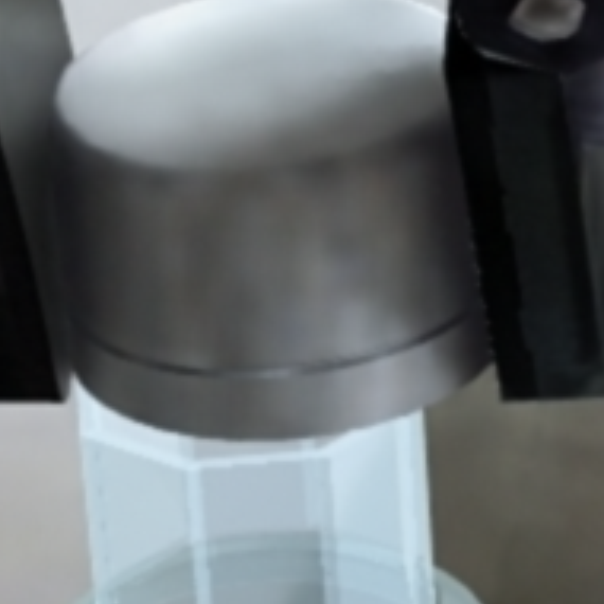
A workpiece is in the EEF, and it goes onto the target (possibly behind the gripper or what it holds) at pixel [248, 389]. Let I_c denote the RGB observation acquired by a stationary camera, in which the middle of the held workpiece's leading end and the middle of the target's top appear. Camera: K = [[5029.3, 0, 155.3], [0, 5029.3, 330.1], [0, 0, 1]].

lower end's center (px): [291, 333]
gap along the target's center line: 0.58 cm
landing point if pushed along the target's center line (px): [296, 408]
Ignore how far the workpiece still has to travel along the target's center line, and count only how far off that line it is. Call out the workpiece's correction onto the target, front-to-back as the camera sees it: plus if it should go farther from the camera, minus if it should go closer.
+3.8 mm
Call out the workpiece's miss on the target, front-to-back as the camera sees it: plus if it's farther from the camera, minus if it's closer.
-3.8 mm
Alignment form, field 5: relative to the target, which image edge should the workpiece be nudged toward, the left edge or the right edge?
Left edge
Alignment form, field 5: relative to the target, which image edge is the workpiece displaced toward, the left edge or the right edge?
Right edge
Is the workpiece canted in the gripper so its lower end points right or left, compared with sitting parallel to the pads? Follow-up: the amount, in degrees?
right, 1°
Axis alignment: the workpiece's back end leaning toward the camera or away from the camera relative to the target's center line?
toward
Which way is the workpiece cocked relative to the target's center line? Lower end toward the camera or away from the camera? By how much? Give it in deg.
away, 4°
